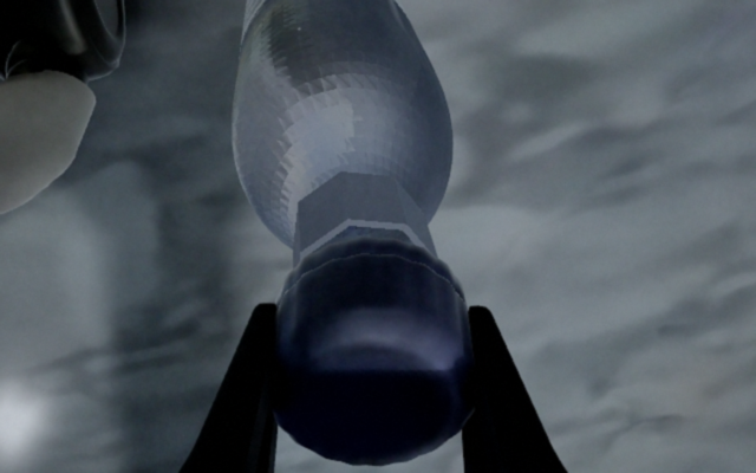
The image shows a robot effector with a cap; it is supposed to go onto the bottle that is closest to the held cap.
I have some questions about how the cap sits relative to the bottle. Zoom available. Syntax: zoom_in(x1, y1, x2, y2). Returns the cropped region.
zoom_in(230, 70, 600, 440)
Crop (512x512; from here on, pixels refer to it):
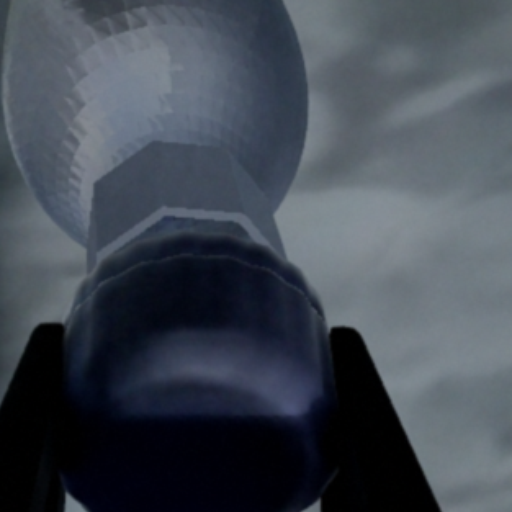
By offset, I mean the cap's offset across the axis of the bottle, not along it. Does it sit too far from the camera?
No.
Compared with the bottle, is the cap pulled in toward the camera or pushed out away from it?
Pulled in
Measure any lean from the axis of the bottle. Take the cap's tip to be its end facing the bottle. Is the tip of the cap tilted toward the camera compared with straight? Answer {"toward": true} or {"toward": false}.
{"toward": true}
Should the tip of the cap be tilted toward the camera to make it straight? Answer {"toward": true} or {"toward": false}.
{"toward": false}
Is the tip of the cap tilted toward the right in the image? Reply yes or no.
yes
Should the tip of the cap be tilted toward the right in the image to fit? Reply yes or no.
no
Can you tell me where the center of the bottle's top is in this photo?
(189, 293)
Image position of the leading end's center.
(194, 328)
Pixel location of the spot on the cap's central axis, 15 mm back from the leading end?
(196, 409)
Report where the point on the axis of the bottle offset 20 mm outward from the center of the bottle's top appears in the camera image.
(203, 380)
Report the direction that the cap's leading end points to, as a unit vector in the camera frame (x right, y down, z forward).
[-0.02, -0.58, 0.81]
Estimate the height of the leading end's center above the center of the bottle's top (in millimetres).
12.5
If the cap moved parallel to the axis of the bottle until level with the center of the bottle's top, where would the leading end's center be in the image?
(186, 277)
